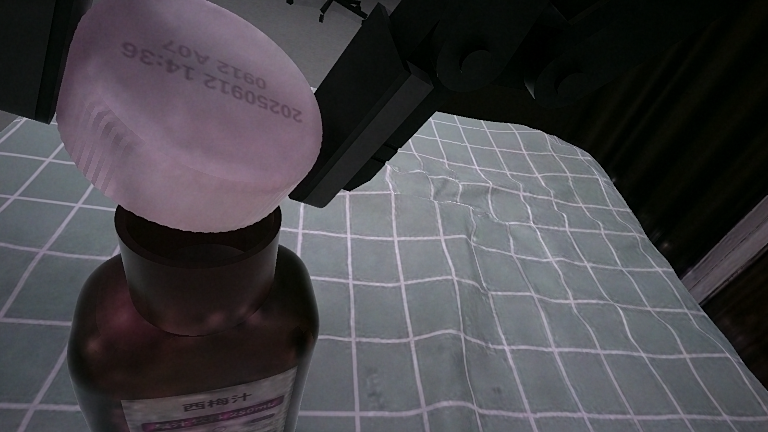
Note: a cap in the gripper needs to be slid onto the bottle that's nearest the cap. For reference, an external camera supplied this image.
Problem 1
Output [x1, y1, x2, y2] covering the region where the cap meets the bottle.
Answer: [0, 0, 410, 410]
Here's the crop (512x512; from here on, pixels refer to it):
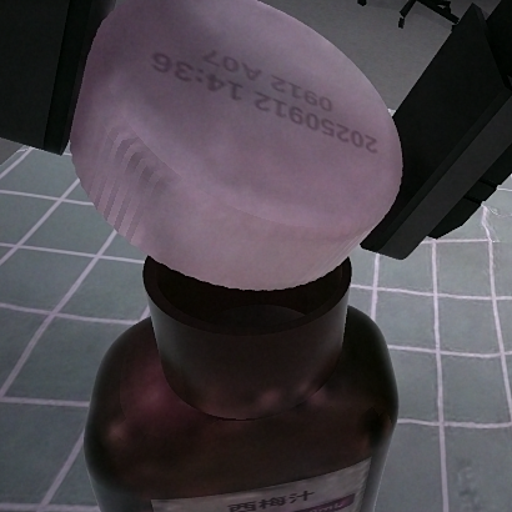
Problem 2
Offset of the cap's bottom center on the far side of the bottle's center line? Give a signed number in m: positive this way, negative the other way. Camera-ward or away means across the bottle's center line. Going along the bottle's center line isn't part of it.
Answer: -0.0018
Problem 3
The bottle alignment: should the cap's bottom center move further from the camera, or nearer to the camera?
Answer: Further
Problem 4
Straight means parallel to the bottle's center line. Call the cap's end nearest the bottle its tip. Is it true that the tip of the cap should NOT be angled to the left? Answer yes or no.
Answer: yes
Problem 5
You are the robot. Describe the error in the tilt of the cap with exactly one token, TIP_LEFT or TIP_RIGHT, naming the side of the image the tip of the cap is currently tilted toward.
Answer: TIP_LEFT
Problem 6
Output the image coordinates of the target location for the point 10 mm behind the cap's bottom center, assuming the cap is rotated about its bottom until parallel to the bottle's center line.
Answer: (236, 108)
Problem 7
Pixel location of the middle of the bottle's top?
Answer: (254, 264)
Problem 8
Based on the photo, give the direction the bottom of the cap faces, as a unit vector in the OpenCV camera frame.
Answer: [-0.62, 0.46, 0.64]
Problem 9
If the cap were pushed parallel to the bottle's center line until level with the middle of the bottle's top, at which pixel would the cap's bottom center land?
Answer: (243, 271)
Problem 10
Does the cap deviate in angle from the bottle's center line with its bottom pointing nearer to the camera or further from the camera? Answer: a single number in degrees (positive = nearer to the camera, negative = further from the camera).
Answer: -20
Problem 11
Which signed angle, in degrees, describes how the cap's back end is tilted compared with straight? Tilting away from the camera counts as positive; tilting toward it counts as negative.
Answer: -20°
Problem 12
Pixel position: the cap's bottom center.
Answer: (239, 169)
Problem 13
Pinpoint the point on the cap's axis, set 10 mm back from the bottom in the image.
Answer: (263, 128)
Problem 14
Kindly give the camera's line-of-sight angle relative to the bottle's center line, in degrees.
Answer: 49
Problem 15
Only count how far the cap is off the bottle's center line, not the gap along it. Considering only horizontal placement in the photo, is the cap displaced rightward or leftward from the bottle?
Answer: It's displaced leftward.
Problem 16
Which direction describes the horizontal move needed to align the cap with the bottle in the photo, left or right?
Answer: Right
